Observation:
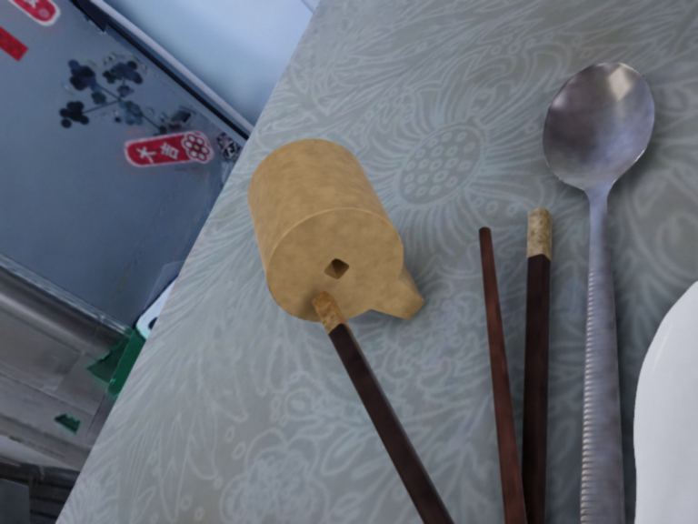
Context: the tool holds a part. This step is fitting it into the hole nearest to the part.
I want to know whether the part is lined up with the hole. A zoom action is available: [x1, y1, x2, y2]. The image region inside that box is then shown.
[260, 240, 400, 380]
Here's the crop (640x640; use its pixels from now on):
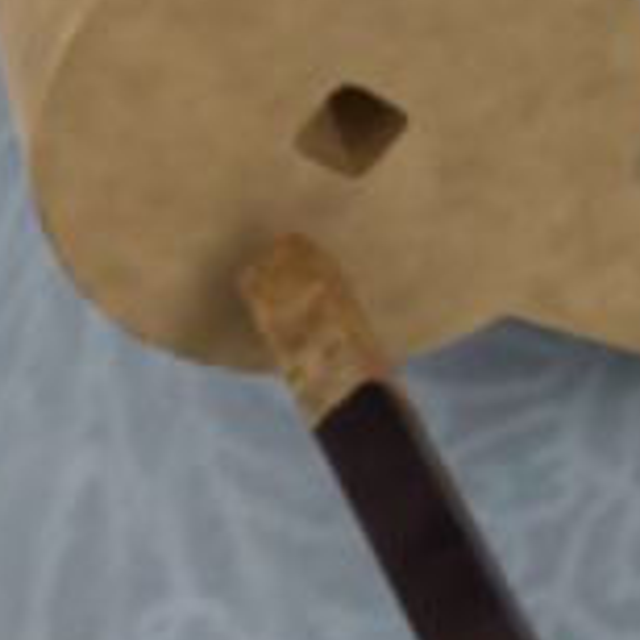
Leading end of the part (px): (286, 270)
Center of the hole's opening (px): (351, 131)
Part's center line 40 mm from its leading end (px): (443, 571)
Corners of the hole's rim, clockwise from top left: (344, 78), (416, 117), (357, 183), (286, 145)
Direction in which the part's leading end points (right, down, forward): [-0.31, -0.49, 0.82]
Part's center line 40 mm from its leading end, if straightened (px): (402, 617)
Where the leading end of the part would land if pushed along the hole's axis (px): (269, 221)
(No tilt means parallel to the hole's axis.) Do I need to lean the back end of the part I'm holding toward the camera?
No.
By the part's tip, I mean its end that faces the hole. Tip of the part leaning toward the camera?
No
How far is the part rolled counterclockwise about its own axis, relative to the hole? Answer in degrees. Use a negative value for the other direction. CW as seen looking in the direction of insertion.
-11.9
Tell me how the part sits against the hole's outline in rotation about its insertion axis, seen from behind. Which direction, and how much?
Clockwise, 11.9 degrees
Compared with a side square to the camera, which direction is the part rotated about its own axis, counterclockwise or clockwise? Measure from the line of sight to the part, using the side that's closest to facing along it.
Counterclockwise
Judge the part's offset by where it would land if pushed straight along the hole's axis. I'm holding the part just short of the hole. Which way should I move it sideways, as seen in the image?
Right.
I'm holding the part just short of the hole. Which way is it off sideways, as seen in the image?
Left.
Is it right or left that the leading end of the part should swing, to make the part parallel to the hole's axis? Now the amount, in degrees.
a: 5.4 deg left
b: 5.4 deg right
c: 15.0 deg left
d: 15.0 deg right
b
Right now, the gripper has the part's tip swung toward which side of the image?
Left
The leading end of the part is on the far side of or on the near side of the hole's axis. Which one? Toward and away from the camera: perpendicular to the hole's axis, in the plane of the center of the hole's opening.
Far side
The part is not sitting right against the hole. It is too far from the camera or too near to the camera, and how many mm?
Too far from the camera, by 6 mm.
